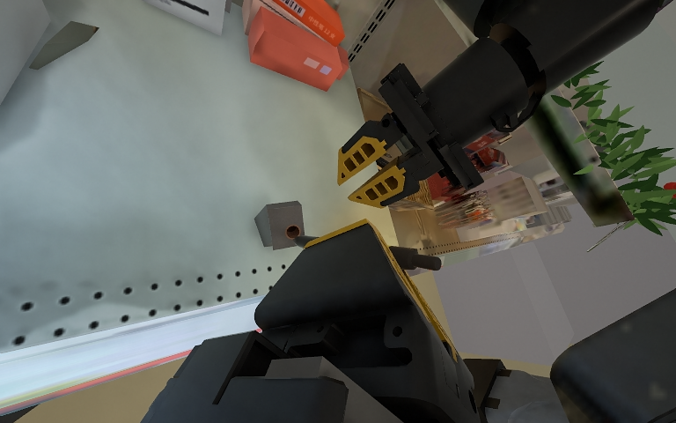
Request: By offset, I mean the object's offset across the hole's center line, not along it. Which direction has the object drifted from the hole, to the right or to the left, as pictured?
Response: It has drifted to the left.
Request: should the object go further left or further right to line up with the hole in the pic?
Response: further right
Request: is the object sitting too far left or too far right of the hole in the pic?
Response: too far left
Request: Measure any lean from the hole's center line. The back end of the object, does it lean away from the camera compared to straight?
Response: No
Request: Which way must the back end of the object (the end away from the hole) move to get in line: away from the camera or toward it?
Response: Away from the camera
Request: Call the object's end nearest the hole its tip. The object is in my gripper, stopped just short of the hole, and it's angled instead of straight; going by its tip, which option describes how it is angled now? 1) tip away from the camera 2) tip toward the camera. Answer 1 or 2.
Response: 1
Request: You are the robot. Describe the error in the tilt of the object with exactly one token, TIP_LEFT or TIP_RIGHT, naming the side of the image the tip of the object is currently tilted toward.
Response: TIP_LEFT
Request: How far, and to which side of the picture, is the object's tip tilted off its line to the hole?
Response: 21° to the left
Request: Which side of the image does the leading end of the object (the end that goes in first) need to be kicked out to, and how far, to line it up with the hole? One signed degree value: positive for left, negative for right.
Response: -21°
